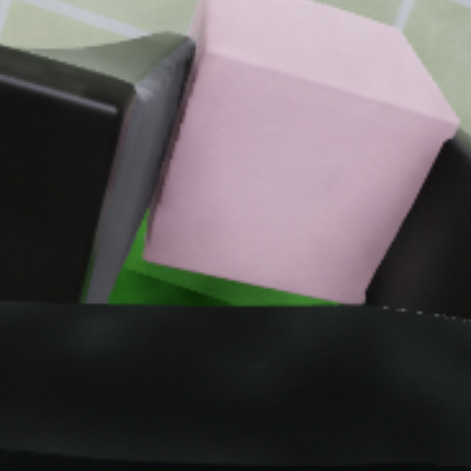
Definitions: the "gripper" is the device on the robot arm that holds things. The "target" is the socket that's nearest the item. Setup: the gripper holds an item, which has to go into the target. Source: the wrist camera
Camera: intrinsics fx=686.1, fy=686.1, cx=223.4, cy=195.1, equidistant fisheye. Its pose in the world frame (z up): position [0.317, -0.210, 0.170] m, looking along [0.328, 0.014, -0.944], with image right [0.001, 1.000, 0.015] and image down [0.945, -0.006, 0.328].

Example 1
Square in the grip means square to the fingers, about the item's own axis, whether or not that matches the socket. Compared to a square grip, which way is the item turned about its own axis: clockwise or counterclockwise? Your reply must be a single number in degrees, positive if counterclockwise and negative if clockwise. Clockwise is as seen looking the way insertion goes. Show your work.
Across its leading end, its midline runs from x=149, y=195 to x=345, y=241
Square in the fingers, that would run from x=151, y=189 to x=346, y=247
So it's rolled about 6° counterclockwise
=> 6
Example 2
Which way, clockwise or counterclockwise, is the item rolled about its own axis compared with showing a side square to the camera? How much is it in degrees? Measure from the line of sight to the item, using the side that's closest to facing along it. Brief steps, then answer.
Across its leading end, its midline runs from x=149, y=195 to x=345, y=241
Square to the camera, that would run from x=154, y=181 to x=346, y=256
So it's rolled about 15° counterclockwise
=> 15° counterclockwise
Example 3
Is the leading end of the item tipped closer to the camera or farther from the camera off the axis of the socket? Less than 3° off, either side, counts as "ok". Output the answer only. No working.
Farther
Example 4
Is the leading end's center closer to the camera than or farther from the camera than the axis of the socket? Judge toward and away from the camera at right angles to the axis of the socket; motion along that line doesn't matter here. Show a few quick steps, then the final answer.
Leading end at x=250, y=219, socket at x=181, y=332
Gap along the axis ≈ 23.9 mm
Pushed straight in, it lands at x=202, y=333
Its miss has a component of 7.3 px farther from the camera
Scale that way ≈ 2.69 px/mm
Offset = 7.3 / 2.69 = 2.7 mm
=> Farther
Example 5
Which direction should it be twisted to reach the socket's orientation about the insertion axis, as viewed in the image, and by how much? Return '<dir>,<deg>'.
clockwise,5
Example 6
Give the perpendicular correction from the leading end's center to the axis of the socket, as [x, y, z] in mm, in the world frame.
[-1.4, -3.7, 2.1]
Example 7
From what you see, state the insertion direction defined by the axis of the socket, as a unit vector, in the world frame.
[0.93, -0.36, 0.00]
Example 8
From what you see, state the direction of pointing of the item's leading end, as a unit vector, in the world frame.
[0.93, -0.28, -0.25]
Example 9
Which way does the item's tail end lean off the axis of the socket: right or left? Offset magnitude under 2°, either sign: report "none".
none
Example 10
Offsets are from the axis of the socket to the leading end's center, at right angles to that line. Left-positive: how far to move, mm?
3.5 mm
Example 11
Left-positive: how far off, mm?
-3.5 mm
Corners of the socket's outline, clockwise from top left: x=99, y=258, x=267, y=314, x=283, y=421, x=65, y=354
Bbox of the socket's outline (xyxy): [65, 258, 283, 421]
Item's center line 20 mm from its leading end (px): x=289, y=118
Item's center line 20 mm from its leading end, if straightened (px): x=295, y=110
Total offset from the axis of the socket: 4.4 mm
